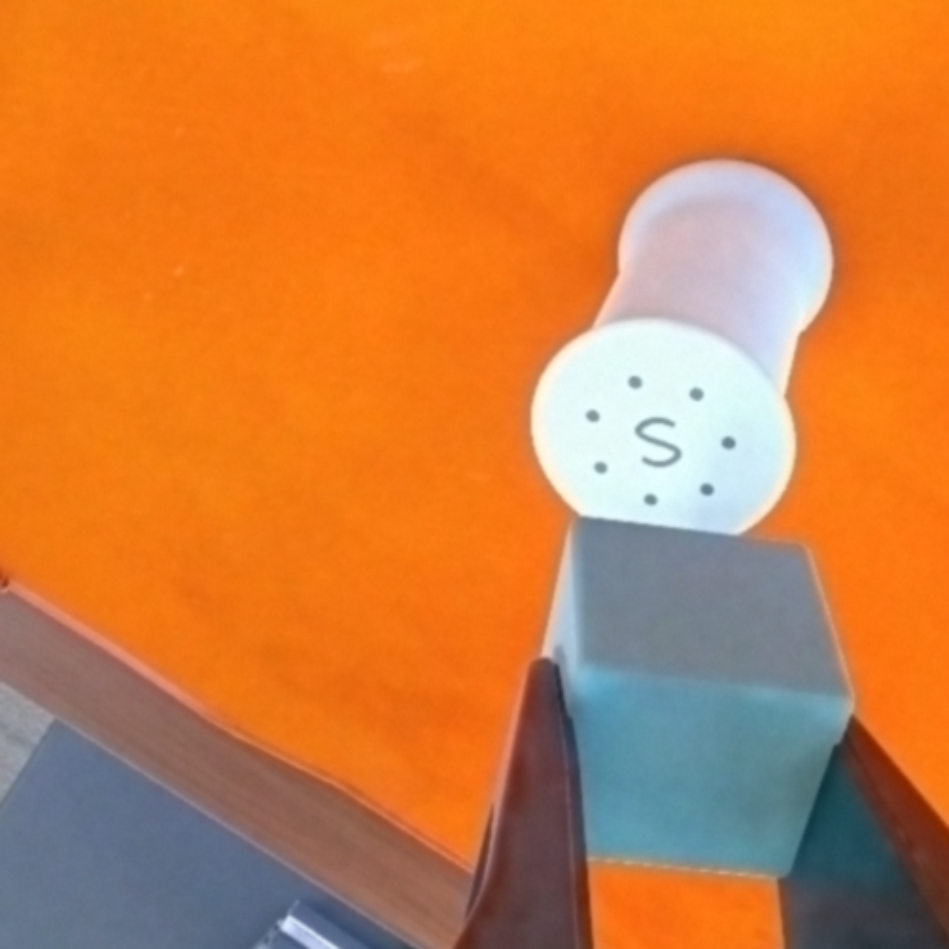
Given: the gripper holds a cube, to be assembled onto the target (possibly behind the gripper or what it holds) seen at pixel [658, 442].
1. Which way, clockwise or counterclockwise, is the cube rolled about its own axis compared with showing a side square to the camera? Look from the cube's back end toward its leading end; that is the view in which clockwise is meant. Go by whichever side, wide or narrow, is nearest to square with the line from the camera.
clockwise

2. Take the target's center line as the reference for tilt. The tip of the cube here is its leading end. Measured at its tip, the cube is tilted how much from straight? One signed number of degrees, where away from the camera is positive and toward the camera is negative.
+3°

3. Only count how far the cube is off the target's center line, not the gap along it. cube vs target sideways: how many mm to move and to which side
6.4 mm, left

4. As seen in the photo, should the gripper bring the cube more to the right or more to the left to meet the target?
It should bring it more to the left.

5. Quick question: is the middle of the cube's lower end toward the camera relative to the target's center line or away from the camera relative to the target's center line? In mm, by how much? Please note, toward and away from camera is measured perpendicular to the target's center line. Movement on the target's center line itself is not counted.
away, 8.1 mm

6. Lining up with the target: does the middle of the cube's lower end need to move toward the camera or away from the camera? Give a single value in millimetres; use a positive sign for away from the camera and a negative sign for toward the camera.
-8.1

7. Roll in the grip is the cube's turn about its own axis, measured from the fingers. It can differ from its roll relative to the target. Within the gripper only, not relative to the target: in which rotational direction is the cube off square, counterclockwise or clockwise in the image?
Clockwise

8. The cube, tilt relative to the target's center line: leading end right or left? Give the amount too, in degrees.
left, 15 deg

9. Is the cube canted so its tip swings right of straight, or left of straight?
Left

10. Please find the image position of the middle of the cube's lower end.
(667, 616)

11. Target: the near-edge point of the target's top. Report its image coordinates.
(692, 328)

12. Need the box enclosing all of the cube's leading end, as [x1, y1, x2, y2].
[532, 508, 811, 712]

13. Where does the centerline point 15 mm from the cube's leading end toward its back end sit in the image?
(682, 720)

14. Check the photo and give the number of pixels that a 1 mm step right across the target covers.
9.2

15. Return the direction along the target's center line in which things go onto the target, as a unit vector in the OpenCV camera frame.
[0.25, -0.51, 0.82]

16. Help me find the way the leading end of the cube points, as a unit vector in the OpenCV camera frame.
[-0.02, -0.53, 0.85]

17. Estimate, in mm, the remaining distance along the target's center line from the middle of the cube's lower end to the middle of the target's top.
17.7 mm

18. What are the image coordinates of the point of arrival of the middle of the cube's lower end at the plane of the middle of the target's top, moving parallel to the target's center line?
(695, 517)

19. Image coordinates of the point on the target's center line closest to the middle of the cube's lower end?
(625, 535)

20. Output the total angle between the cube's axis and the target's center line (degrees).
16 deg
